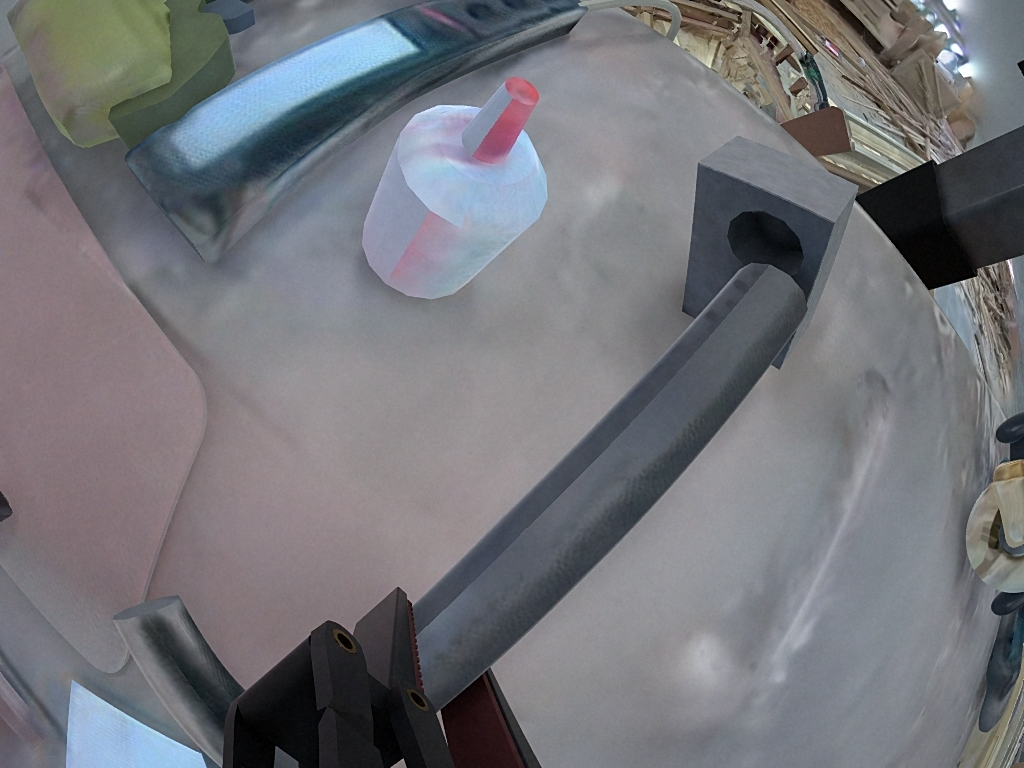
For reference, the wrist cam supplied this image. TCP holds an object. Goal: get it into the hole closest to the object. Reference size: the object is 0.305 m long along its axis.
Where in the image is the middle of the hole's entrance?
(764, 245)
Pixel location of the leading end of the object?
(771, 294)
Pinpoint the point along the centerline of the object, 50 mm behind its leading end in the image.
(715, 364)
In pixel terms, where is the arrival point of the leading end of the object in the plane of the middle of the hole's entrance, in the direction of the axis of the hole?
(782, 279)
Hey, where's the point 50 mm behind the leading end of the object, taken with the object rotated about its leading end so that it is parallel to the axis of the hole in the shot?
(718, 359)
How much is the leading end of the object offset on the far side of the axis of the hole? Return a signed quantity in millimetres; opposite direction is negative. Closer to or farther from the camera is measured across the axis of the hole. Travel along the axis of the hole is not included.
8
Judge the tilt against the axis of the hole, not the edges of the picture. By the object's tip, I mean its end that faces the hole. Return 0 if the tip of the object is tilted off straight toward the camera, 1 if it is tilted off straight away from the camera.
0
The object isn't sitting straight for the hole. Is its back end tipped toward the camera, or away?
Away
